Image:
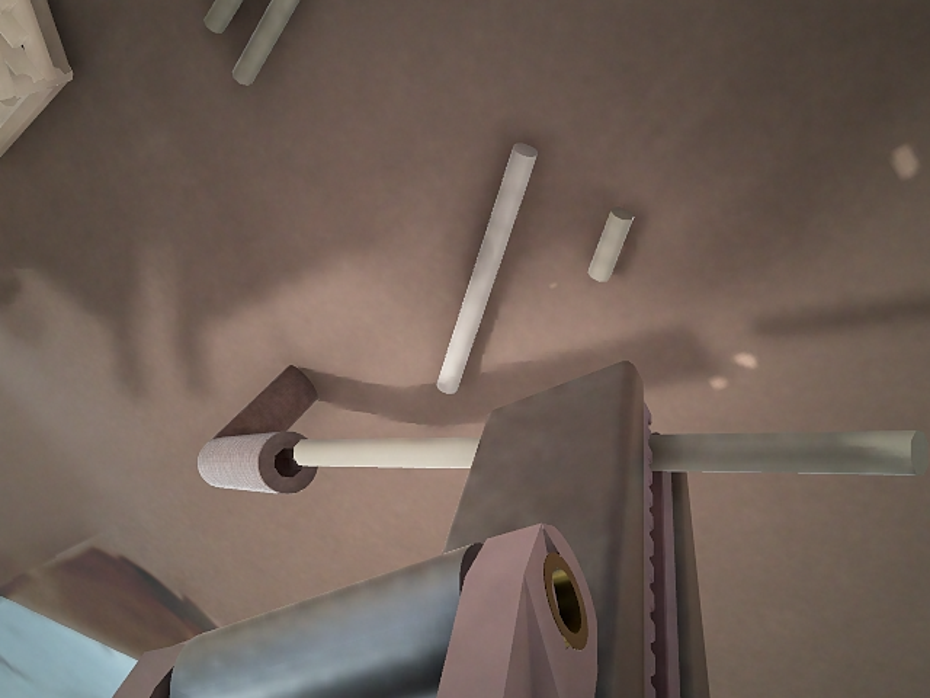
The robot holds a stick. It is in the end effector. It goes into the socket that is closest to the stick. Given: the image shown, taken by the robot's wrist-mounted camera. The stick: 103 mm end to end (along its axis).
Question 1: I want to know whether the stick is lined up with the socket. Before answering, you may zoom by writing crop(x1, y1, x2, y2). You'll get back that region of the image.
crop(270, 370, 430, 530)
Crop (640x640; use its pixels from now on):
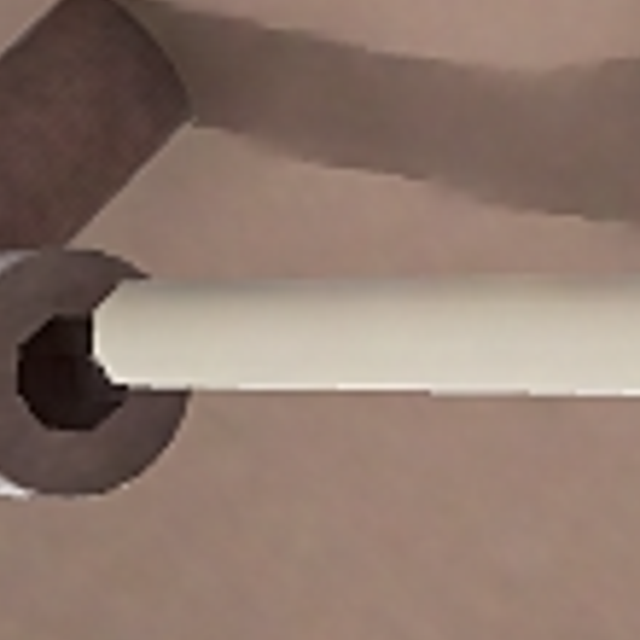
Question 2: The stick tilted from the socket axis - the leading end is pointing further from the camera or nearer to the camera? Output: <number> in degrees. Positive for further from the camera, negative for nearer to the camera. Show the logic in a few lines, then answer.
If it were straight, the stick would be seen about 16° from end-on
It's seen about 35° from end-on
Its rear end leans 35 - 16 = 19° further from the camera, so its leading end points nearer to the camera
Final answer: -19
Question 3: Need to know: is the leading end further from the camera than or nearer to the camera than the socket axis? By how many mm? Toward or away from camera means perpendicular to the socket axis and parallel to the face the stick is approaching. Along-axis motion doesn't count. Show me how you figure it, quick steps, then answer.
Leading end at (135, 334), socket at (73, 373)
Gap along the axis ≈ 9.5 mm
Pushed straight in, it lands at (74, 335)
Its miss has a component of 1.0 px further from the camera
Scale that way ≈ 22.2 px/mm
Offset = 1.0 / 22.2 = 0.0 mm
Final answer: 0.0 mm
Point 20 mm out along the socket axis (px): (209, 373)
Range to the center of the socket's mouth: 18.9 cm
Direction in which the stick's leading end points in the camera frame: [-0.69, 0.07, 0.72]
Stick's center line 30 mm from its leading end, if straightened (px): (375, 328)
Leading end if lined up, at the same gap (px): (134, 373)
